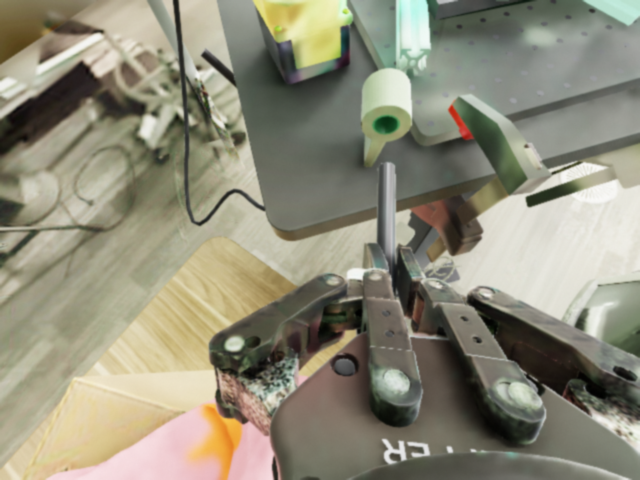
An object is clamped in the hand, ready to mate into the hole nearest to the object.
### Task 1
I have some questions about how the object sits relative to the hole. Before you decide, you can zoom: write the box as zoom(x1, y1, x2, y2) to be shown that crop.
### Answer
zoom(310, 70, 440, 200)
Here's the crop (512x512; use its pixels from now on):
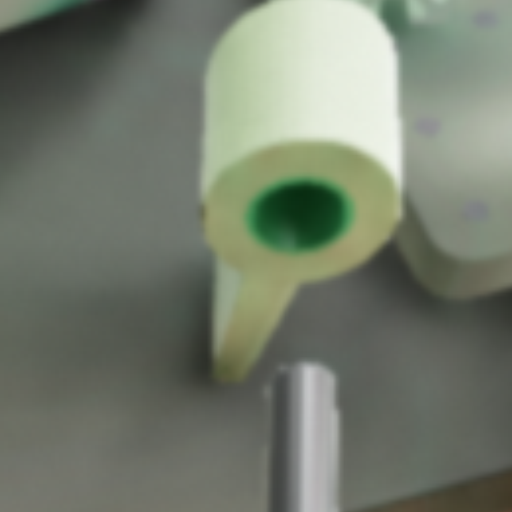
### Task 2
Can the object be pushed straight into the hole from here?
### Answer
Yes. It's lined up and straight, so push it straight in.
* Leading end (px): (301, 379)
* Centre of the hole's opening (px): (299, 217)
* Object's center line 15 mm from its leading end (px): (301, 454)
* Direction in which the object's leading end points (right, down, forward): [0.09, -0.91, 0.39]
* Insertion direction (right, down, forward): [0.08, -0.92, 0.38]
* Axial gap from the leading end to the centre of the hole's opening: 3.6 cm
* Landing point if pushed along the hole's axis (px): (300, 215)
